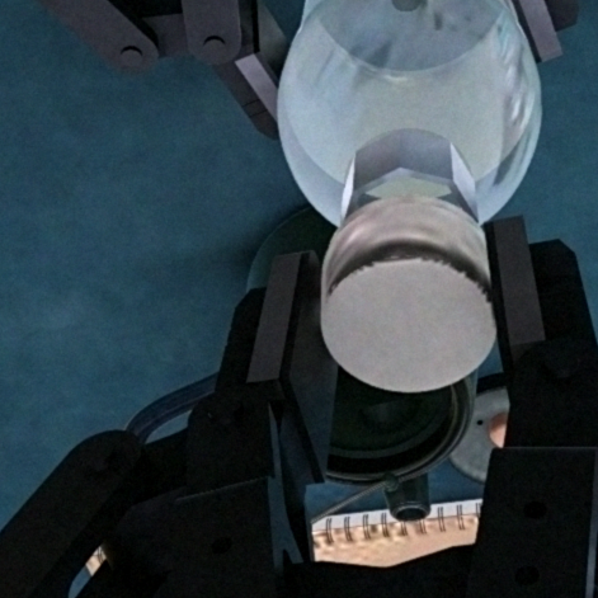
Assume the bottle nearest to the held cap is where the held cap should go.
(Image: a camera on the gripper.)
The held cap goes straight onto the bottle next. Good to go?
Not yet. Shift the held cap 4 mm closer to the camera. Then guide it straight on.
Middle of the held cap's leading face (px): (408, 264)
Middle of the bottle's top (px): (408, 229)
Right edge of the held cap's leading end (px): (491, 263)
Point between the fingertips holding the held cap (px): (408, 299)
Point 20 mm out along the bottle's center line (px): (408, 291)
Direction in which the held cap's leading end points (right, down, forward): [0.06, -0.59, 0.80]
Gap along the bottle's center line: 6 mm
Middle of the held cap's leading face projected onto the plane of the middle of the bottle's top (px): (408, 246)
